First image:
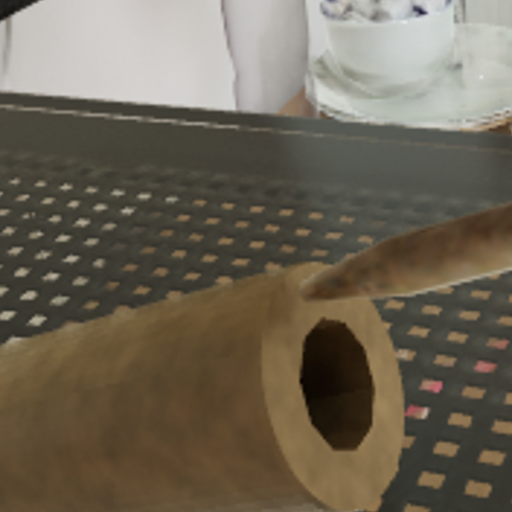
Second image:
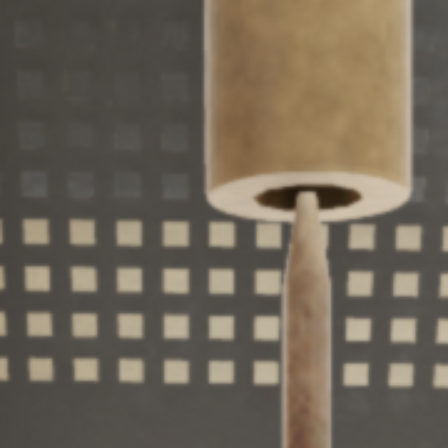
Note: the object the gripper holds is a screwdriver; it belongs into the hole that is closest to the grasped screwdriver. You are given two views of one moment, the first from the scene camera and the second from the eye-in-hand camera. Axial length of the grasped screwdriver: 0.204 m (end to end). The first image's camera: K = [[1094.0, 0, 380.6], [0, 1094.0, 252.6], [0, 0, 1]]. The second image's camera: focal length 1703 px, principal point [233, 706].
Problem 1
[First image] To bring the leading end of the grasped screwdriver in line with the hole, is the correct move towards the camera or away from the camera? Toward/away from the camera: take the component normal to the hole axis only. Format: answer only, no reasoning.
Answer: Away
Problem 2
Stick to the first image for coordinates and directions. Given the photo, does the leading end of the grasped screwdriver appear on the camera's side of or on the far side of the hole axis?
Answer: Camera's side
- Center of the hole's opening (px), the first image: [339, 383]
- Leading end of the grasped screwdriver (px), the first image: [305, 291]
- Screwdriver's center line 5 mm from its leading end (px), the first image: [363, 276]
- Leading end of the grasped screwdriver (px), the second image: [307, 193]
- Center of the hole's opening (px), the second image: [308, 198]
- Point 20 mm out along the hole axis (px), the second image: [308, 414]
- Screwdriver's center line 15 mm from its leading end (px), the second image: [305, 364]
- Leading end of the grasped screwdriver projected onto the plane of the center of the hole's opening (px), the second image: [307, 174]
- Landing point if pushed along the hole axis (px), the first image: [287, 296]
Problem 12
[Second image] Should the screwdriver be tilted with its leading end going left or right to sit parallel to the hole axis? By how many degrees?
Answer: Left, 0.7°
